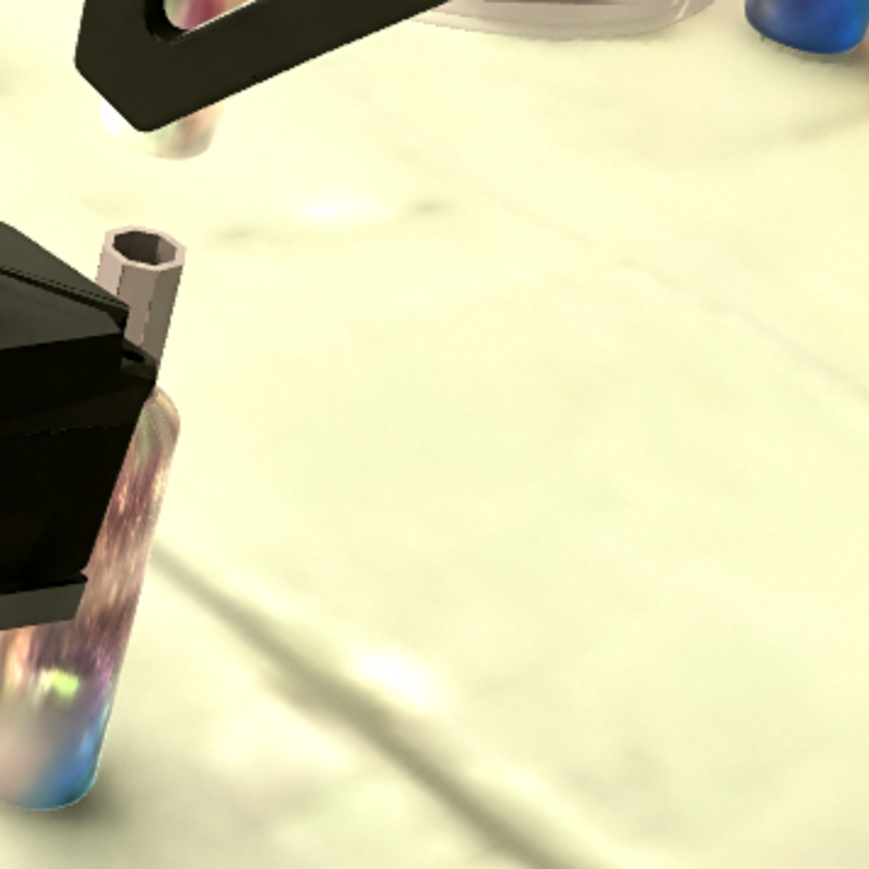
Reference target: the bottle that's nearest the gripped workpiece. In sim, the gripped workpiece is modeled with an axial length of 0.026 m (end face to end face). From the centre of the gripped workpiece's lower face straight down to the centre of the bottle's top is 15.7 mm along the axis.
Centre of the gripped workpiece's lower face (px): (154, 130)
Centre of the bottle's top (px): (144, 247)
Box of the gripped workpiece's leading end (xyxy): [97, 96, 210, 164]
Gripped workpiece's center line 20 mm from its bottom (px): (199, 6)
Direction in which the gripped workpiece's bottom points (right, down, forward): [-0.27, 0.71, 0.65]
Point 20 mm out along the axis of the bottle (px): (172, 122)
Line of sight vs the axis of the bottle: 61°
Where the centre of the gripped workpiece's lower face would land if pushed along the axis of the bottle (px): (133, 227)
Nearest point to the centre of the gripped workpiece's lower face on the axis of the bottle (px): (166, 150)
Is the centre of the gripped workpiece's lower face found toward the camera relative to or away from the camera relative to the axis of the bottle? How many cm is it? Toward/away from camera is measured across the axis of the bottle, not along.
Away, 0.52 cm
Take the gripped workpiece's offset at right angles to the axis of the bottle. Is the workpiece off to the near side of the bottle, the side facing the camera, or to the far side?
far
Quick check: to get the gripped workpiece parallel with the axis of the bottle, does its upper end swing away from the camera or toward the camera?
Away
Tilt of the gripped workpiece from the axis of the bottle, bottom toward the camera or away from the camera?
Away
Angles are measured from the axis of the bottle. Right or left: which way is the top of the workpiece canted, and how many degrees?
Right, 7 degrees
